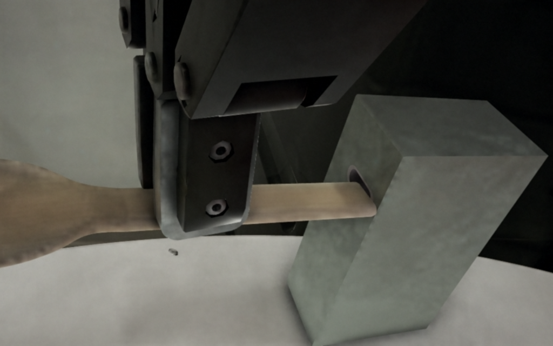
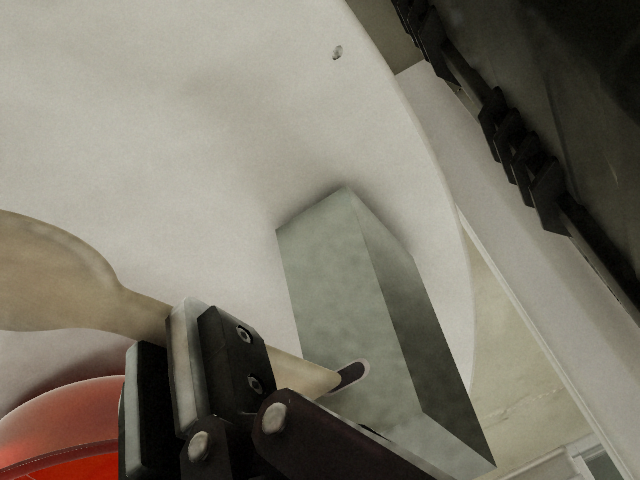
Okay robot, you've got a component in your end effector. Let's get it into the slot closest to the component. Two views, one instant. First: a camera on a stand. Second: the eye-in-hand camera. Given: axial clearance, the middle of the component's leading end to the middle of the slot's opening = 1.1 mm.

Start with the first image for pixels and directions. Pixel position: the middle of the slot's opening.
(359, 187)
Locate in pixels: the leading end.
(365, 198)
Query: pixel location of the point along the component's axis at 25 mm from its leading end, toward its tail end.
(299, 201)
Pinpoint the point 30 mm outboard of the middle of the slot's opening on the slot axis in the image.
(273, 189)
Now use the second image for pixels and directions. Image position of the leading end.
(324, 387)
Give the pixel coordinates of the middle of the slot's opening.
(343, 377)
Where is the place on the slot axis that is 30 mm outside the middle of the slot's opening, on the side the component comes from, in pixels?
(288, 338)
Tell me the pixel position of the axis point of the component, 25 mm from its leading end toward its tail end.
(272, 368)
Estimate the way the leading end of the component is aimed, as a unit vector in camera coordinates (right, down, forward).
[0.59, 0.37, 0.71]
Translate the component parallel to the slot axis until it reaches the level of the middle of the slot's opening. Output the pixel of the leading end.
(326, 389)
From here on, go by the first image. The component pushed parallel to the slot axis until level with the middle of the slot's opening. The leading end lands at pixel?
(368, 198)
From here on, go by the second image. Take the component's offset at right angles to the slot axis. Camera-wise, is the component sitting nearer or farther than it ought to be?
farther
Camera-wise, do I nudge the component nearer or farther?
nearer
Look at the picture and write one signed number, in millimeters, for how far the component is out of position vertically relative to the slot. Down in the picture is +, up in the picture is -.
+5.8 mm
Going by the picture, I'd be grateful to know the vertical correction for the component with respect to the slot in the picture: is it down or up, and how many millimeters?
Up, 5.8 mm
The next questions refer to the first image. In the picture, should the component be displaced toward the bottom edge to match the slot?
No
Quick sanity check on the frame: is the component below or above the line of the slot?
Below
